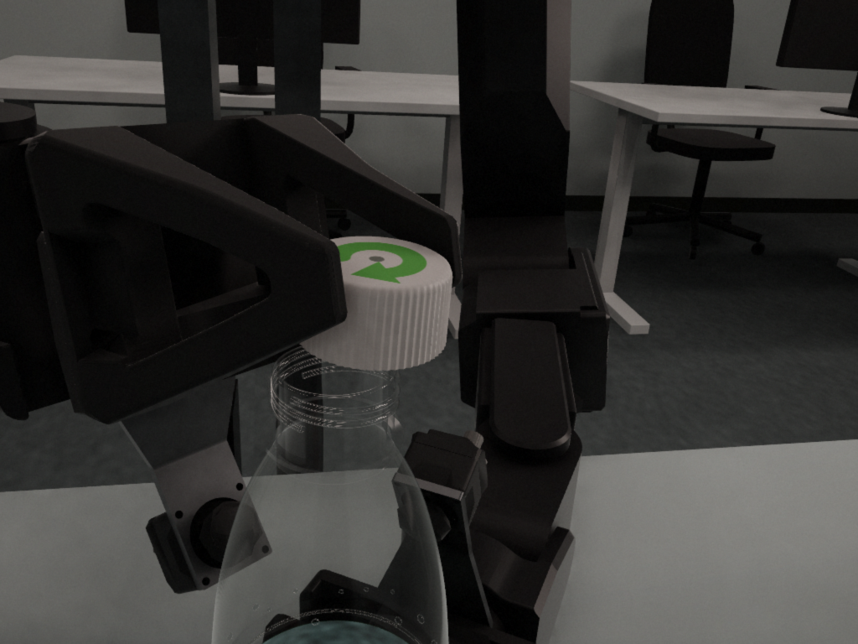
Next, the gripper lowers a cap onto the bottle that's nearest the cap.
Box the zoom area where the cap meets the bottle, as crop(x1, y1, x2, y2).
crop(180, 170, 520, 510)
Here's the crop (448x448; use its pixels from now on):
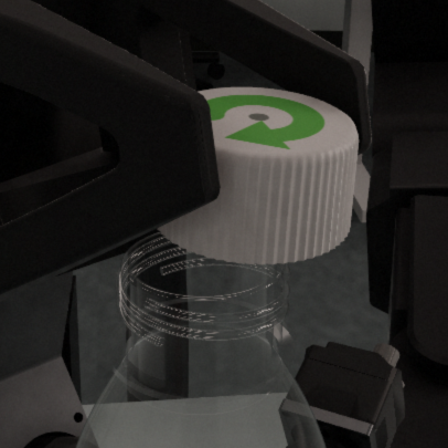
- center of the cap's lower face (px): (252, 217)
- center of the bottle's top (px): (204, 259)
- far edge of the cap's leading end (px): (251, 177)
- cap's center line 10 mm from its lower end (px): (256, 159)
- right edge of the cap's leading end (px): (349, 221)
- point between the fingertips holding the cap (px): (291, 127)
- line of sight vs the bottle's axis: 63°
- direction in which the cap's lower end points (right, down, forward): [-0.09, 0.90, 0.42]
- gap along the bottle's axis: 10.2 mm
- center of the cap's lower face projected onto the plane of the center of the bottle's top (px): (250, 273)
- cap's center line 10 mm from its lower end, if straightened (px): (254, 158)
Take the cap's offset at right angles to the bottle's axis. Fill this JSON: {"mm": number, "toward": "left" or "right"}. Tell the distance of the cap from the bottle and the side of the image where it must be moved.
{"mm": 7.7, "toward": "left"}
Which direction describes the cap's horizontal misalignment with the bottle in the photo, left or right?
Right
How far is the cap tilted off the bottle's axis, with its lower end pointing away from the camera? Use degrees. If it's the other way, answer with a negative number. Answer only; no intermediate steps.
1
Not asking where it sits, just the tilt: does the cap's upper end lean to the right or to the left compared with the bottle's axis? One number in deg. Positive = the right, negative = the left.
2
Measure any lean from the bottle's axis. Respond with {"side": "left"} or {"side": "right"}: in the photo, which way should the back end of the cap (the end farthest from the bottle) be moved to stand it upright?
{"side": "left"}
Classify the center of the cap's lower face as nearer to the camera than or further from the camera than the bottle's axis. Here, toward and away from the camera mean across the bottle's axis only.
nearer
